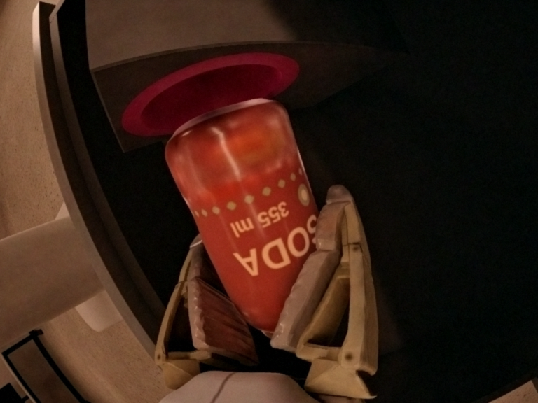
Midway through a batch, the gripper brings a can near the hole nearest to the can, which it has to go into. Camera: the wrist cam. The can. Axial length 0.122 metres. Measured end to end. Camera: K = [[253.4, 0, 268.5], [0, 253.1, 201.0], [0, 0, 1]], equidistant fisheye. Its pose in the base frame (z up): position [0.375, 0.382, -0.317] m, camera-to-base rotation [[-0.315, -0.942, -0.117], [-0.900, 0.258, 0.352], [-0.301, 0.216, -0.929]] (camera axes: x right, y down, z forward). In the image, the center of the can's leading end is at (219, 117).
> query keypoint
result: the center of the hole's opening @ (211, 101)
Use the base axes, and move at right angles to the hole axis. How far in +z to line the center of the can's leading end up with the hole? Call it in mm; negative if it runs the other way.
15
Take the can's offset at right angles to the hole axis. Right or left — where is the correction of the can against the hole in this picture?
Left
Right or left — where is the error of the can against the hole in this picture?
Right
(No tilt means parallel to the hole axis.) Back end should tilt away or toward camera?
toward
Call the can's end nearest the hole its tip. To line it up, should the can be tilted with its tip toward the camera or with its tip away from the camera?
Tilt it 3.9° with its tip away from the camera.
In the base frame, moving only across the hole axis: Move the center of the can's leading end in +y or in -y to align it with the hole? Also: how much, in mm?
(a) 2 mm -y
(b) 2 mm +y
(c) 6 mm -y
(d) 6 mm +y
c
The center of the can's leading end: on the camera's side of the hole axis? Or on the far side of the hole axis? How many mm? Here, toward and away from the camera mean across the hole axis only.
16 mm to the far side
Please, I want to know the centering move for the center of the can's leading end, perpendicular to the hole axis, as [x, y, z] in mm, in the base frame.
[0.0, -5.9, 14.9]
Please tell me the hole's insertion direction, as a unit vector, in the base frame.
[1.00, 0.00, 0.00]
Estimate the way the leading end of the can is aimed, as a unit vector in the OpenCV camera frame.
[-0.35, -0.92, -0.19]
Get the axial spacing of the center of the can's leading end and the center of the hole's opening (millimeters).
4
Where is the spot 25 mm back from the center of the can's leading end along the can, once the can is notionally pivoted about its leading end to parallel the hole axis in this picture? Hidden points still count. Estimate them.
(234, 162)
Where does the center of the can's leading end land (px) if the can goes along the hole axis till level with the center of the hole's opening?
(217, 109)
